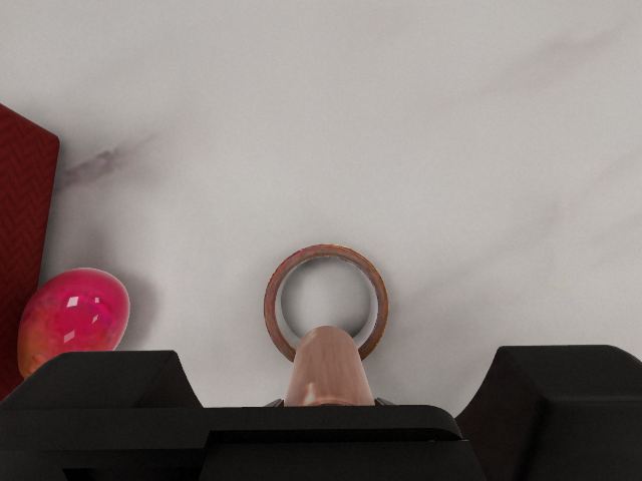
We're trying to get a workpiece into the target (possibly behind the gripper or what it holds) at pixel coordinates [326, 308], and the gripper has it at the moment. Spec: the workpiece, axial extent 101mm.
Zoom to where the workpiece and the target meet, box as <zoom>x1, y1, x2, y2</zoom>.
<zoom>190, 151, 520, 481</zoom>
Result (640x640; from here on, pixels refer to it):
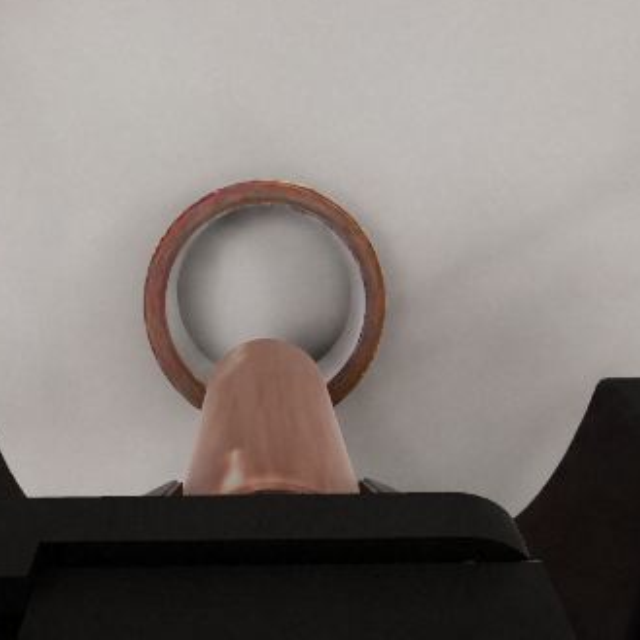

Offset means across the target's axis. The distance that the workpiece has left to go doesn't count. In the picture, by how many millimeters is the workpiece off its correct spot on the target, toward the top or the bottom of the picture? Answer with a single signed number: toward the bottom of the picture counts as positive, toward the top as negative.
+30.7 mm

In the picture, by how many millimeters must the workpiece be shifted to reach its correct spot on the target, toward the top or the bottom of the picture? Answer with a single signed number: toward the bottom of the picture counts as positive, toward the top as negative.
-30.7 mm

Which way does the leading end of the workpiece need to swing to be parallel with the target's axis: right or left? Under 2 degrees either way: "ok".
ok

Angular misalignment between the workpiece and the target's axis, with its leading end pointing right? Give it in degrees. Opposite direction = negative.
+0.9

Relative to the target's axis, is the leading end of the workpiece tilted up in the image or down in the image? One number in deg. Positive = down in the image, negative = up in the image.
-3.8

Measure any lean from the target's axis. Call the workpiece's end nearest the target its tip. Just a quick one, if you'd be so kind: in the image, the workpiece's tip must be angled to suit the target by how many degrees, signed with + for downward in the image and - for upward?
+3.8°
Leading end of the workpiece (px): (266, 398)
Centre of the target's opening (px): (264, 304)
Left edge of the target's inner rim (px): (163, 304)
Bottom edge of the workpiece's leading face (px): (266, 459)
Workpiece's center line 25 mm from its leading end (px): (267, 428)
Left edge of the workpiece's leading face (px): (206, 398)
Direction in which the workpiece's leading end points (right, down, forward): [0.01, 0.00, 1.00]
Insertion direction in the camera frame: [0.00, 0.06, 1.00]
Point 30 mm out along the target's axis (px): (266, 317)
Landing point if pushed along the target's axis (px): (265, 385)
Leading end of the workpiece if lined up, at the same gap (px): (265, 310)
